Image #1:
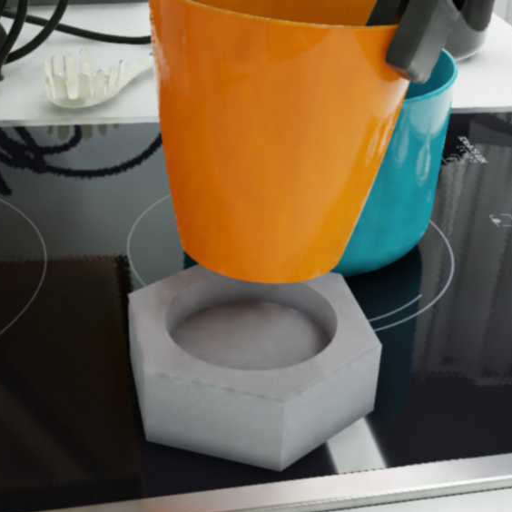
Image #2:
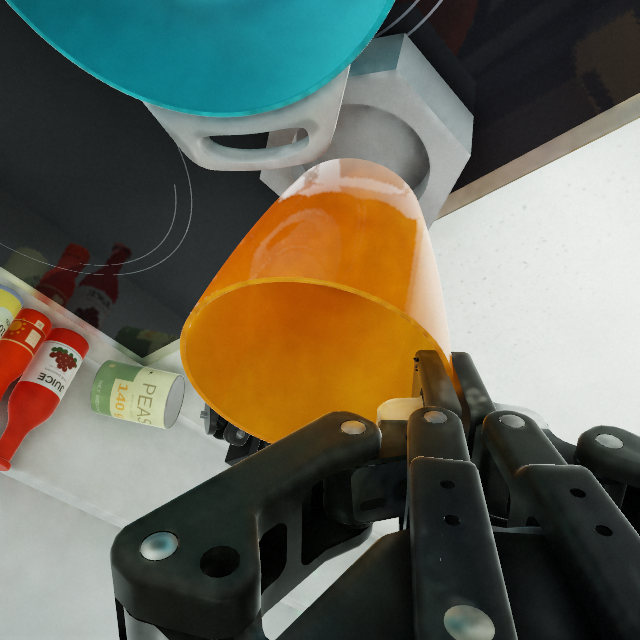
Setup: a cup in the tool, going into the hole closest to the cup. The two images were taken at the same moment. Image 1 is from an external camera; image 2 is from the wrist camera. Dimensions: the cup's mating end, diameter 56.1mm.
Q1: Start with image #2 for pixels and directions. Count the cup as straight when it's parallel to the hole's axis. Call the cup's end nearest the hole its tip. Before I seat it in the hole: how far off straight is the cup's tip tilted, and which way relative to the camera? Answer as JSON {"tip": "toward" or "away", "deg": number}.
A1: {"tip": "away", "deg": 5}
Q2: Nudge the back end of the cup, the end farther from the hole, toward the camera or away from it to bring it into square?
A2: Away from it
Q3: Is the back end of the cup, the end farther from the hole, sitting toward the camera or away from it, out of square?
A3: Toward the camera
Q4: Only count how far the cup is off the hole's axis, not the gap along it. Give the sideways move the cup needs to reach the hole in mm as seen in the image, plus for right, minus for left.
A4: -3 mm
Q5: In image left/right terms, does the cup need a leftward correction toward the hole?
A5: Yes
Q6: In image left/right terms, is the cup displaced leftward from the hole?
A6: No
